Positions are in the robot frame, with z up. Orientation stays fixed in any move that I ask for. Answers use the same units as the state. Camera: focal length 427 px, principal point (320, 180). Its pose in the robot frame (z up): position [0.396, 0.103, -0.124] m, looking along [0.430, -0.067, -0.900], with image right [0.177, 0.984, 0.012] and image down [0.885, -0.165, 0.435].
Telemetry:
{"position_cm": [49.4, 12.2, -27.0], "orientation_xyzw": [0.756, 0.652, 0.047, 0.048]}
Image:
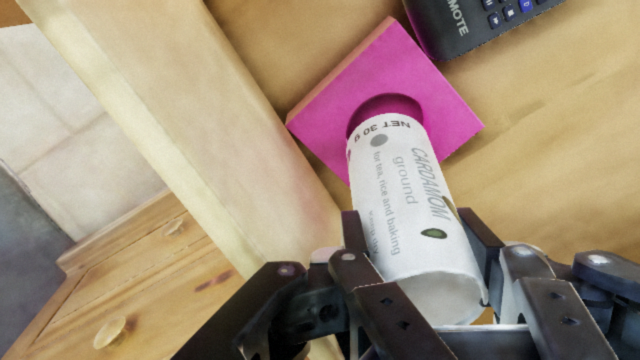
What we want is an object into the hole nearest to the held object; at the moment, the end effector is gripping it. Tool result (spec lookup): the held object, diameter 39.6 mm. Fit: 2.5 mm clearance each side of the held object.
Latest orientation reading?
[0.756, 0.652, 0.047, 0.048]

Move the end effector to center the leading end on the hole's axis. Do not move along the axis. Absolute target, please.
[49.5, 12.6, -27.0]

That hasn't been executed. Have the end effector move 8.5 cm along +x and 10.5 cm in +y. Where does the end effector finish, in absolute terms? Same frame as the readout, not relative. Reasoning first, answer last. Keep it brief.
Now at [49.4, 12.2, -27.0]
Move by [8.5, 10.5, 0.0]
x: 49.4 + 8.5 = 57.9
y: 12.2 + 10.5 = 22.7
z: -27.0 + 0.0 = -27.0
So: [57.9, 22.7, -27.0]
